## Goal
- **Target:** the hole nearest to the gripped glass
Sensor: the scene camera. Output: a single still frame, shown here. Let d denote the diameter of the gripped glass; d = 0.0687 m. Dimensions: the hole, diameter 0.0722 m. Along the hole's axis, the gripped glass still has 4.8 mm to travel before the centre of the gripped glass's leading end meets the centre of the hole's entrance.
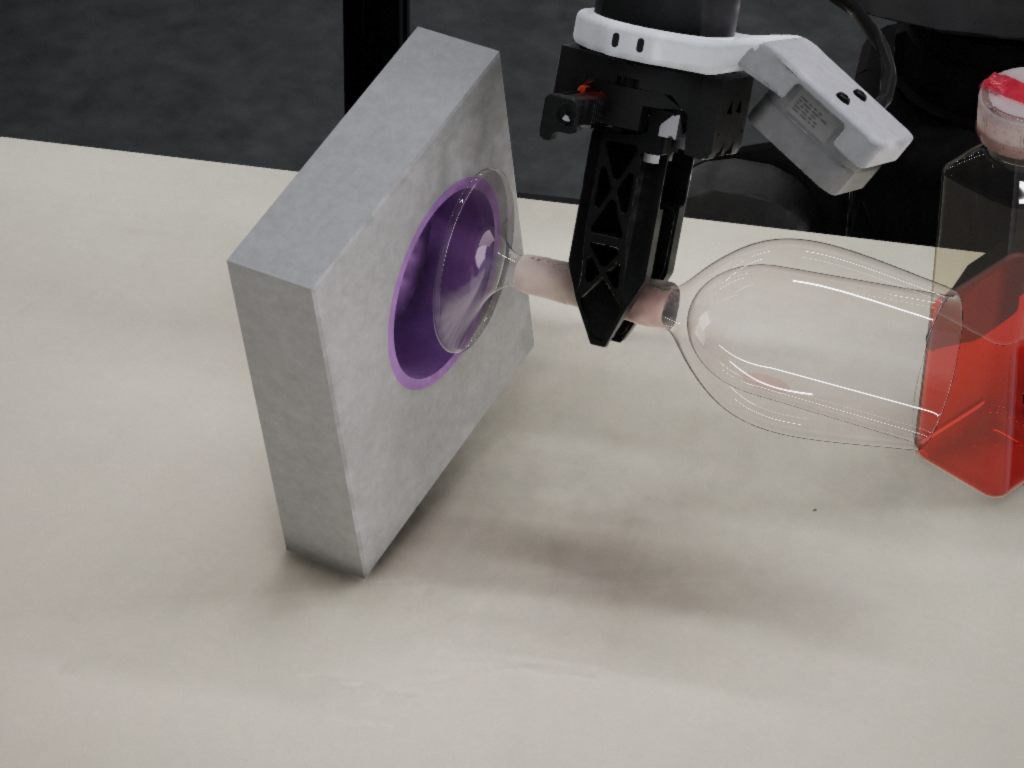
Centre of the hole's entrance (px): (445, 283)
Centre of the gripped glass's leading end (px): (471, 260)
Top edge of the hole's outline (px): (476, 188)
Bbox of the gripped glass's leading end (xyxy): [431, 167, 508, 352]
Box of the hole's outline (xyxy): [393, 187, 494, 379]
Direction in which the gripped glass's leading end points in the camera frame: [-0.92, -0.23, 0.33]
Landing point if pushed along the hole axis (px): (459, 256)

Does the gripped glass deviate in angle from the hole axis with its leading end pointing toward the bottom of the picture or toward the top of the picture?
Down

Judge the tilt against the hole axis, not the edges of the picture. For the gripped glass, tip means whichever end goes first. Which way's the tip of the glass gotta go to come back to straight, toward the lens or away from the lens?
Away

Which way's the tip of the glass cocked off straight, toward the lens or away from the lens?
Toward

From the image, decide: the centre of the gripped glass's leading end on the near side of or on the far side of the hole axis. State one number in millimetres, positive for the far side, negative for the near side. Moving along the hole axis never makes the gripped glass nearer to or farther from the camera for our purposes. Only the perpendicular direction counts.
4.3

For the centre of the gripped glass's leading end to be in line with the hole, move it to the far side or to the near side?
Near side
